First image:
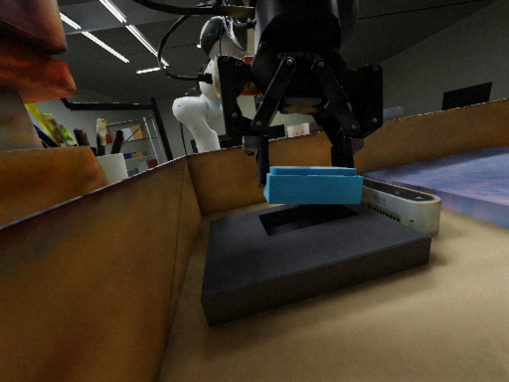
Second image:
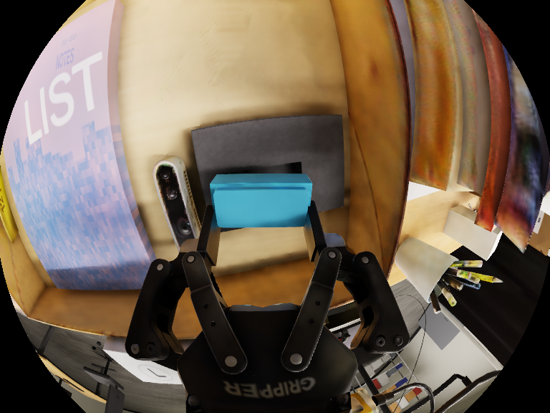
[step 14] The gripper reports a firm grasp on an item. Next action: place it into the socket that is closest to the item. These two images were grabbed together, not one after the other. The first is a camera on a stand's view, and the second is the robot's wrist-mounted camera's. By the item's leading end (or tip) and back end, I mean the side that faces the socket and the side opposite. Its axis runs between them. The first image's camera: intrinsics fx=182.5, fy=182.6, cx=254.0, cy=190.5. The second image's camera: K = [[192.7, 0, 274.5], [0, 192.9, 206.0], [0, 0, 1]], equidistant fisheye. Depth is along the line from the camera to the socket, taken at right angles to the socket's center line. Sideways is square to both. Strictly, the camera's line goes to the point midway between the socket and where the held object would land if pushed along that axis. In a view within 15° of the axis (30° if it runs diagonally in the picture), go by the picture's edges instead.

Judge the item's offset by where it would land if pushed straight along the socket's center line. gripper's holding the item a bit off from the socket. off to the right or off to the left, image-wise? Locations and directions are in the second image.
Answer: to the left
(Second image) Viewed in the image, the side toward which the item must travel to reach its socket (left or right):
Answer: Right
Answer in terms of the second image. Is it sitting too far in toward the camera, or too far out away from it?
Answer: Too far in toward the camera
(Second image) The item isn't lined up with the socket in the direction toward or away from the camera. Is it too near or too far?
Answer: Too near
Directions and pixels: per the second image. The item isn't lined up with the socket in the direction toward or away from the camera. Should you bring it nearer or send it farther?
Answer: Farther
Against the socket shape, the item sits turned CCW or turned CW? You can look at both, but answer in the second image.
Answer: CW
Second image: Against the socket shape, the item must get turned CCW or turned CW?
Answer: CCW
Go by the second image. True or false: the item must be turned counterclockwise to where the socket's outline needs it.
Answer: True
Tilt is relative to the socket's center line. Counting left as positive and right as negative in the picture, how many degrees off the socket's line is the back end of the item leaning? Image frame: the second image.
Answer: 12°
